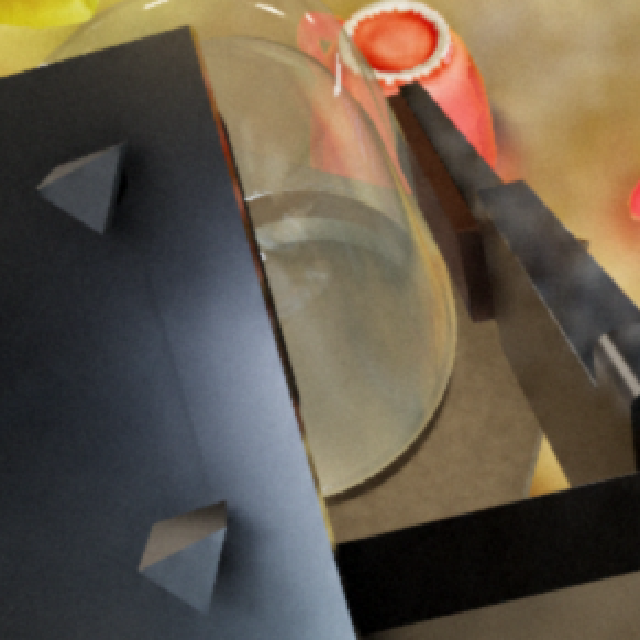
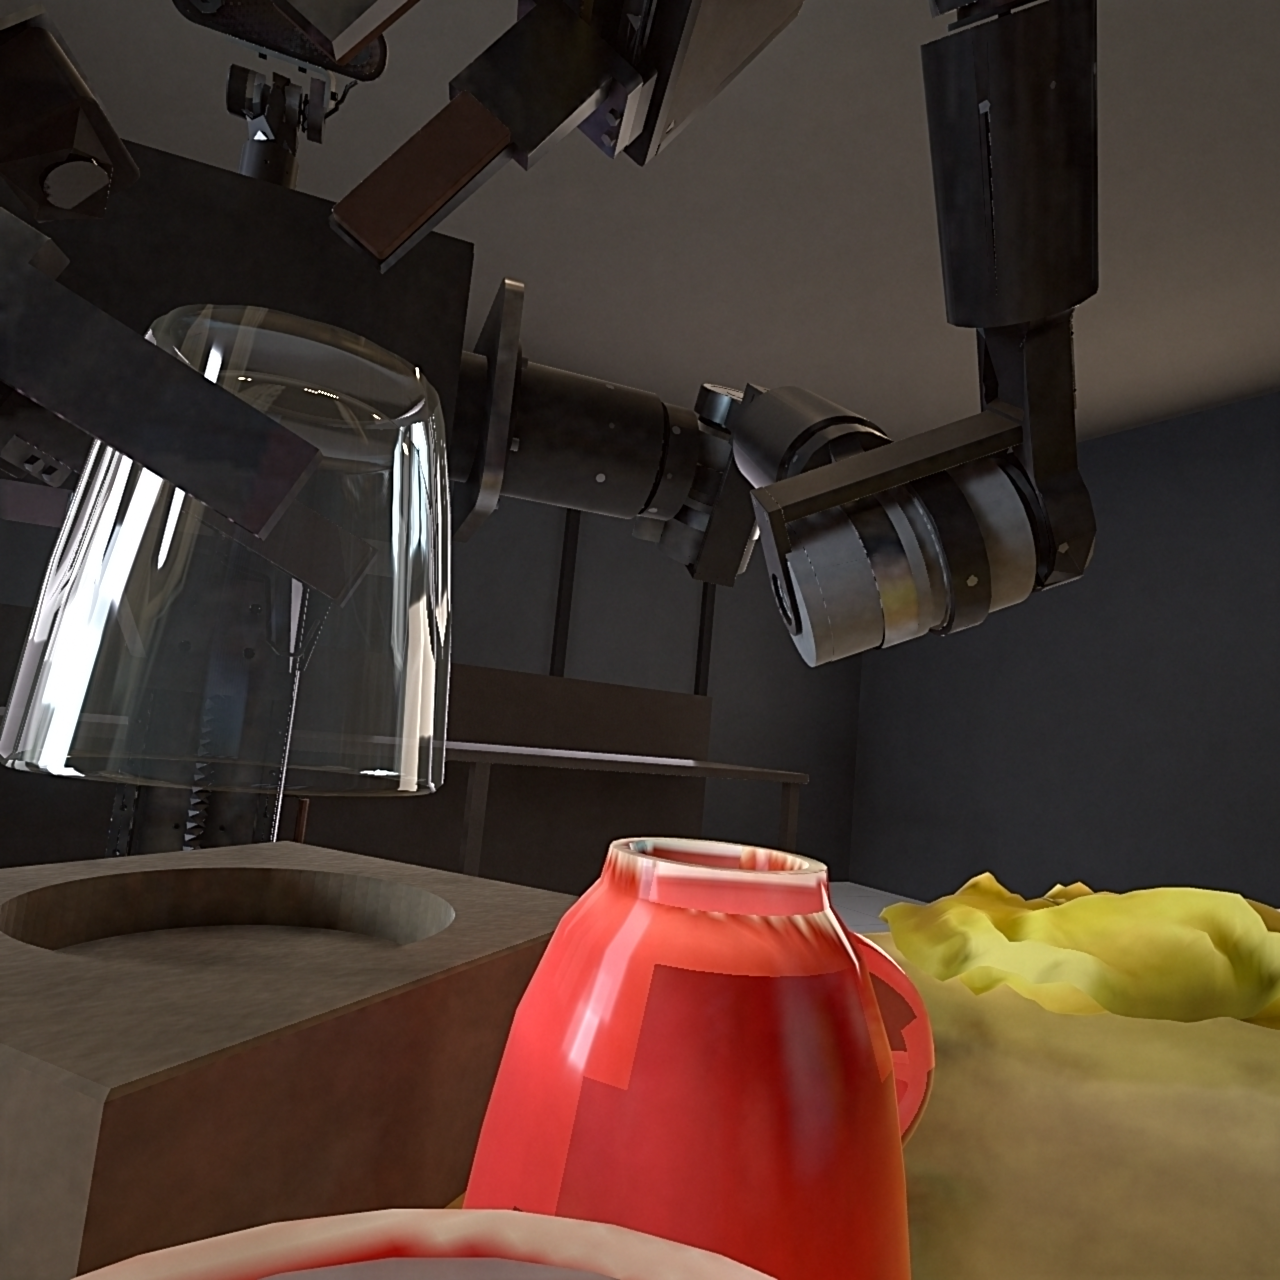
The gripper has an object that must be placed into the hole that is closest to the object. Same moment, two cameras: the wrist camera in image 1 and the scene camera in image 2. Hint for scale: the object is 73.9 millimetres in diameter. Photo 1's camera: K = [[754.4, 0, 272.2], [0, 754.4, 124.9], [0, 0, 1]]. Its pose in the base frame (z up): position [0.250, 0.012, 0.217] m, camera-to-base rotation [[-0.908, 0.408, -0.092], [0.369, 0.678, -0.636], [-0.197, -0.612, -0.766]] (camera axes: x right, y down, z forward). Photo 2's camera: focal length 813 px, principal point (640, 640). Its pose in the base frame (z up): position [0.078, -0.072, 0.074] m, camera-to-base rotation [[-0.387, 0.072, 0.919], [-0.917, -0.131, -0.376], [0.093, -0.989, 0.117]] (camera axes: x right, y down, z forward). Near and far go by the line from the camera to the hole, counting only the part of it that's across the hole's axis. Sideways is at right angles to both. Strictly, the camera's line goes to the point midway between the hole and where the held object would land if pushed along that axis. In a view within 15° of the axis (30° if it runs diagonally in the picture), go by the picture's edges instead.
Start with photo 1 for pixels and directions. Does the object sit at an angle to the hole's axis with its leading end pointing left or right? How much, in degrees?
Right, 1°
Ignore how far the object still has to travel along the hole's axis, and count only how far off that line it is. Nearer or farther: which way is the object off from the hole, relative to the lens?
Nearer
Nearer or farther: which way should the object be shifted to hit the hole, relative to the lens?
Farther
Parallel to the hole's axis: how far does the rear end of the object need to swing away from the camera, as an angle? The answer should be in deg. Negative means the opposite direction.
0
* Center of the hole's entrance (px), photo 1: (299, 345)
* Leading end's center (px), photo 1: (287, 324)
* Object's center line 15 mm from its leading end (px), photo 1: (272, 294)
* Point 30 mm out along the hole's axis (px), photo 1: (276, 293)
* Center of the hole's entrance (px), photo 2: (248, 905)
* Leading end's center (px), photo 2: (240, 774)
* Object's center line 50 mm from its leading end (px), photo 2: (281, 517)
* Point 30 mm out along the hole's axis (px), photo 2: (272, 743)
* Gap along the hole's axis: 23.6 mm
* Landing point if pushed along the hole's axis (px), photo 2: (221, 904)
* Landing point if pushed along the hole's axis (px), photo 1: (304, 363)
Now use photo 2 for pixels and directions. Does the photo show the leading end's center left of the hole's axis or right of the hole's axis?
Left
